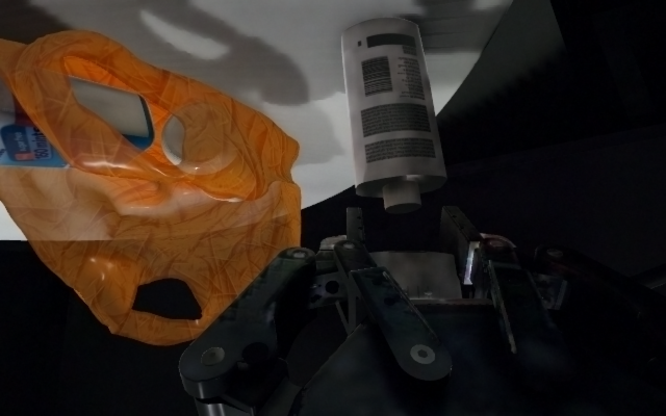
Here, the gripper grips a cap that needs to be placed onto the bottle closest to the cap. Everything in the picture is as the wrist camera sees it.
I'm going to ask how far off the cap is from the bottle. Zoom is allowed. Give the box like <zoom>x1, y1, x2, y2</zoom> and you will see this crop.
<zoom>300, 160, 450, 310</zoom>
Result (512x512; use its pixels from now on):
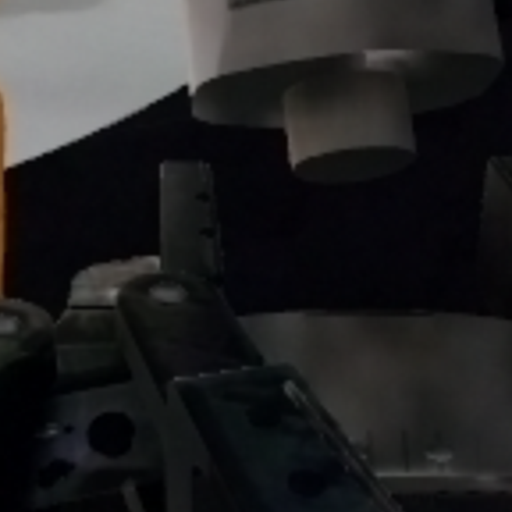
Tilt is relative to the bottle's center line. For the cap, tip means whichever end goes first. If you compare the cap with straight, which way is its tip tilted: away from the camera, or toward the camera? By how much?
Away from the camera, 9 degrees
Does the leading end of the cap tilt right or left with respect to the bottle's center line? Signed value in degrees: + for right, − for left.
3
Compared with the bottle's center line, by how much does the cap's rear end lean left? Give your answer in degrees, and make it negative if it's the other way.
3
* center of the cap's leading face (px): [359, 340]
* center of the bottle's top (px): [354, 165]
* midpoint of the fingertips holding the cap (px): [341, 216]
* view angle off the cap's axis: 74°
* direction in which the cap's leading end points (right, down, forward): [0.02, -0.91, 0.42]
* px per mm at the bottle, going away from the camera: 1.9
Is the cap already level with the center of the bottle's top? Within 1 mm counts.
no
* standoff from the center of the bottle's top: 25 mm
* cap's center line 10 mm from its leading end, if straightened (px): [368, 413]
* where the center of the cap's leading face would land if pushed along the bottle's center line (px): [335, 168]
